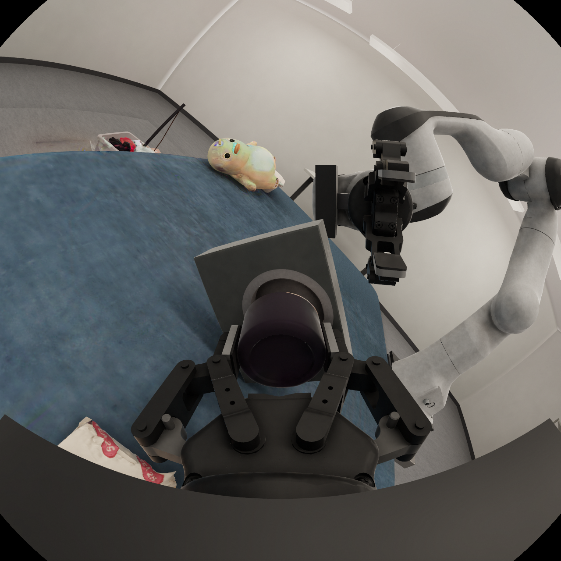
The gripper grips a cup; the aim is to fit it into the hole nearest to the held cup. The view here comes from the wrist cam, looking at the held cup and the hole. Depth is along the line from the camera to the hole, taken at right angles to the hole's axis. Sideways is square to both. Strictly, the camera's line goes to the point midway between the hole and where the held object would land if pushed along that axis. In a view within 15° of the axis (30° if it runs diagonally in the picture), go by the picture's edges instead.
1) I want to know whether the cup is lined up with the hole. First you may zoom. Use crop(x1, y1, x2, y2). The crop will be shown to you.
crop(230, 250, 350, 370)
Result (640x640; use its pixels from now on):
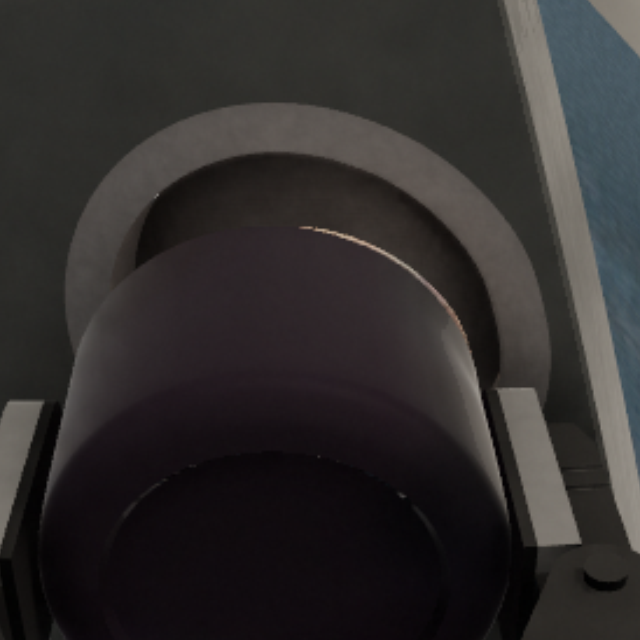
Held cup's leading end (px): x=277, y=401
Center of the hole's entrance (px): x=298, y=341
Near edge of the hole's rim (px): x=381, y=174
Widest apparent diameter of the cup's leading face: 393 px
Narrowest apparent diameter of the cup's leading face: 332 px
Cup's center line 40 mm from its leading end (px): x=276, y=579
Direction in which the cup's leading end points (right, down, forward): [0.01, -0.38, 0.93]
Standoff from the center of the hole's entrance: 0.0107 m
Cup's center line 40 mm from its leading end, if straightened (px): x=192, y=569
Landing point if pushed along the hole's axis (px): x=295, y=365
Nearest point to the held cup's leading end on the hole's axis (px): x=280, y=377
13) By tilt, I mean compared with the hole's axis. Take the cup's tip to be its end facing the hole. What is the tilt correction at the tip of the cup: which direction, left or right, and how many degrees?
Right, 13.6°
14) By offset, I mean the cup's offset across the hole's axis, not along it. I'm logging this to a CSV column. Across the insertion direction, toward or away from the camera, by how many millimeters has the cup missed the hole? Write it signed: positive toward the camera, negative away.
-4.1
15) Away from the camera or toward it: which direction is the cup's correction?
Toward the camera.
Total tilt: 14.6°
